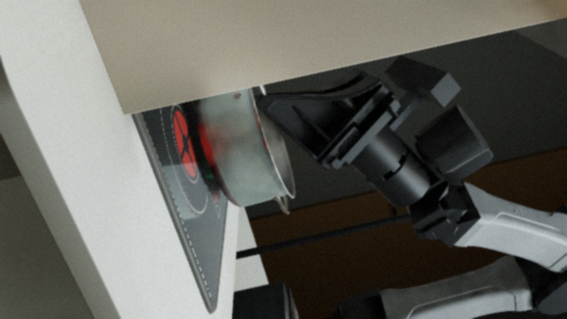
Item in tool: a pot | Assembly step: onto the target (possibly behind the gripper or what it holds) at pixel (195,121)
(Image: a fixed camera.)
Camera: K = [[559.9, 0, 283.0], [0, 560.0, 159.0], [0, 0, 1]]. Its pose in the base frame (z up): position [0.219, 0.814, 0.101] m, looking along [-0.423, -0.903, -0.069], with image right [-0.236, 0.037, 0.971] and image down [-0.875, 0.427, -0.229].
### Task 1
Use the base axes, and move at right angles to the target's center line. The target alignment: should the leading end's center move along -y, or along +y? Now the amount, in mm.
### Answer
Hard to tell from this view: somewhere between 2 mm -y and 8 mm +y. A closer look or another angle would help.

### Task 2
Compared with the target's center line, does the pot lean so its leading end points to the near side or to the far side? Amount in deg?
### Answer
3° to the far side

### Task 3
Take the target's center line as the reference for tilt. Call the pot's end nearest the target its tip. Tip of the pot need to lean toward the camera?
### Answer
Yes

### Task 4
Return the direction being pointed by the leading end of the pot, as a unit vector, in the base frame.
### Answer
[-0.09, -0.01, -1.00]

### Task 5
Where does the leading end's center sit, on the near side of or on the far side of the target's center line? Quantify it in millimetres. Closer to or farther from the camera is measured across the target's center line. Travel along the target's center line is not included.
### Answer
Can't tell exactly from this view: probably between 10 mm to the far side and 27 mm to the far side. I'd look again from closer, or from another side.

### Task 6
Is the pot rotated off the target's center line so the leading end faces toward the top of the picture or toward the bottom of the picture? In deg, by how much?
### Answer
5° down

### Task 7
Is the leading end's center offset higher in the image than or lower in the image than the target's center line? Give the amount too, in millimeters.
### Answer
28 mm lower

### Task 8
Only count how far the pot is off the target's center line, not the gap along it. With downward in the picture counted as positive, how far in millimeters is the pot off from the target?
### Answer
+28 mm

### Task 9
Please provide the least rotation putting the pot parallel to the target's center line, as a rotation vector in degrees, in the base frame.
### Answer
[1, -5, 0]

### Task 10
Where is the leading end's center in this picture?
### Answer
[216, 149]

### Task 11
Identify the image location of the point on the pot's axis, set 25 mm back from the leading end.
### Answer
[243, 140]

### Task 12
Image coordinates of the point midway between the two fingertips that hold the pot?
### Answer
[257, 98]

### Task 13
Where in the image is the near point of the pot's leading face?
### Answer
[203, 154]

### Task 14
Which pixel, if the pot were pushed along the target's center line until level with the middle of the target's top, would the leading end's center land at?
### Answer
[206, 151]
